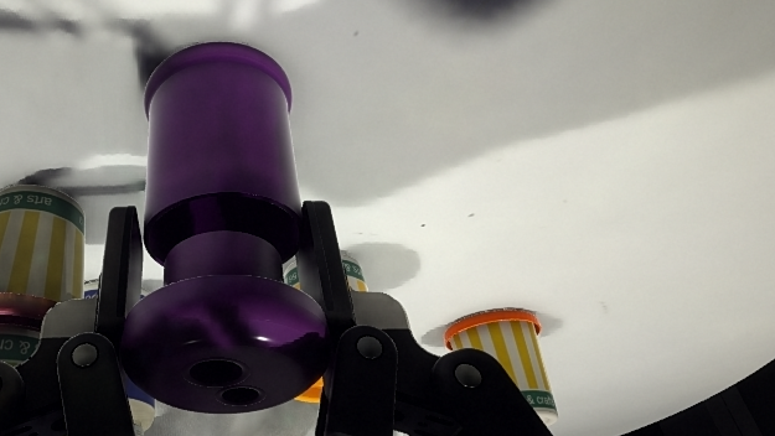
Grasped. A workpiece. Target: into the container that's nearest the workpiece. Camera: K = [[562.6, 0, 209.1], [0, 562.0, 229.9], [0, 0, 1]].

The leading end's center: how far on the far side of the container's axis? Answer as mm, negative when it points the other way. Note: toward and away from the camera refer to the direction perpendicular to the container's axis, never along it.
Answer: -4.9
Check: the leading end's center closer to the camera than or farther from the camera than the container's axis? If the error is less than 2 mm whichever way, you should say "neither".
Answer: closer
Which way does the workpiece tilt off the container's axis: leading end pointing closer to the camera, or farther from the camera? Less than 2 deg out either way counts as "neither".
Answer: farther
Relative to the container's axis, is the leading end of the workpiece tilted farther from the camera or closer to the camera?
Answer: farther
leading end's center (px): (222, 268)
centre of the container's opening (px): (224, 241)
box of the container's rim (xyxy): [150, 197, 298, 277]
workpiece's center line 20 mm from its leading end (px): (225, 340)
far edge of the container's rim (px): (225, 277)
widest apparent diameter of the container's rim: 149 px
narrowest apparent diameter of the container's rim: 80 px
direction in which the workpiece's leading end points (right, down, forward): [-0.01, -0.77, 0.64]
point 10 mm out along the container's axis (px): (225, 274)
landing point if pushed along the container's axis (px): (221, 231)
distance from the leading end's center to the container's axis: 5.0 mm
